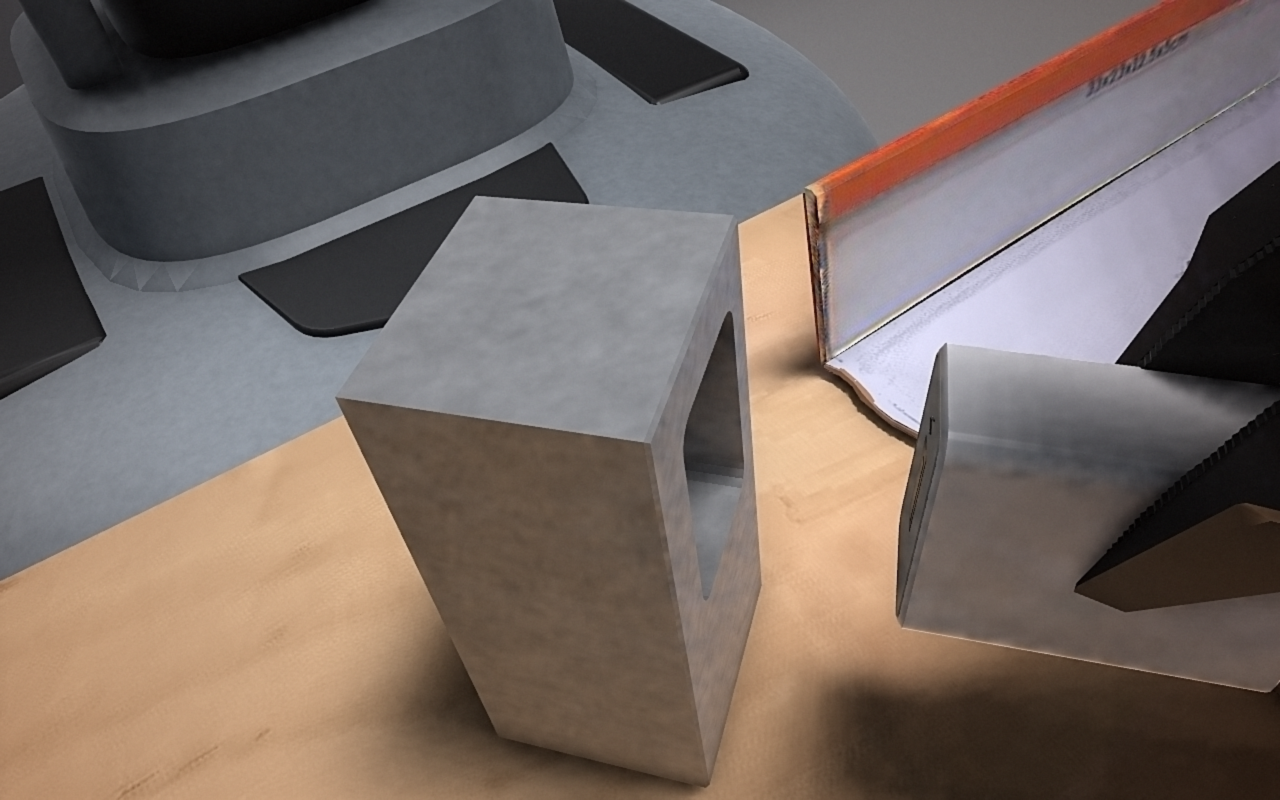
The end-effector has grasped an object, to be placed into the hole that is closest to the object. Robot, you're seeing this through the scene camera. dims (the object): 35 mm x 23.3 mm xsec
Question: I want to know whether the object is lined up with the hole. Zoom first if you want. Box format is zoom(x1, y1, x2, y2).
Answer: zoom(520, 170, 1150, 800)
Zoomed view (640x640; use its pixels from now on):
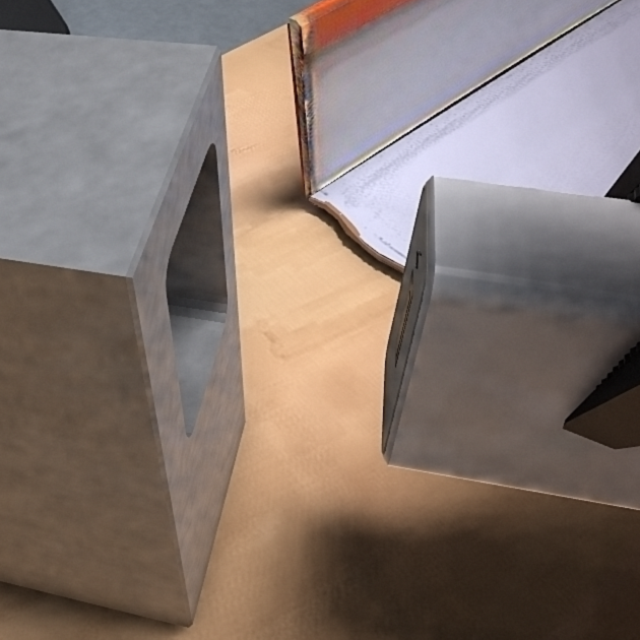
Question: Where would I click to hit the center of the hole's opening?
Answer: (201, 295)
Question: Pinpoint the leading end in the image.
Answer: (401, 321)
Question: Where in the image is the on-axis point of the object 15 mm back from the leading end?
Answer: (520, 339)
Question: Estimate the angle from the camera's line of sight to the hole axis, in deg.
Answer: 78°
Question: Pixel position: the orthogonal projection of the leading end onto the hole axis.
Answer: (400, 325)
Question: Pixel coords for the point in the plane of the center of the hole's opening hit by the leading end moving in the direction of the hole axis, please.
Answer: (206, 292)
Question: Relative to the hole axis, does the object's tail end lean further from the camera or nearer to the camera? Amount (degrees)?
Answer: further, 7°
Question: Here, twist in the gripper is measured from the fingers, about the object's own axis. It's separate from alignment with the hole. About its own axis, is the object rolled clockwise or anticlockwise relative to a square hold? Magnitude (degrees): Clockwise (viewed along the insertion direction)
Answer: clockwise, 8°
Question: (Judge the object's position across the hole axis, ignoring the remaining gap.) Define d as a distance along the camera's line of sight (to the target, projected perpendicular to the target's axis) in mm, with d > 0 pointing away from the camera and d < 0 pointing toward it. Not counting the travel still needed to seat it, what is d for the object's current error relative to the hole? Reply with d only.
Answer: 3
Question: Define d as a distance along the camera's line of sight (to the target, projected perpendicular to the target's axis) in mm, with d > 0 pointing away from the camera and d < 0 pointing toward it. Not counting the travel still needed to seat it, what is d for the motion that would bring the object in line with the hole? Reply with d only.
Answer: -3
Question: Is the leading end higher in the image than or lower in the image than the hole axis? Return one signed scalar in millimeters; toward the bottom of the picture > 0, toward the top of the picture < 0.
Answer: 0
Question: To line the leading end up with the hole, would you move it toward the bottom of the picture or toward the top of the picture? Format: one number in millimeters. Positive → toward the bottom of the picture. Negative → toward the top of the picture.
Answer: 0
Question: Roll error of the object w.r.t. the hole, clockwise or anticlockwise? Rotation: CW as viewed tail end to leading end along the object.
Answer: clockwise
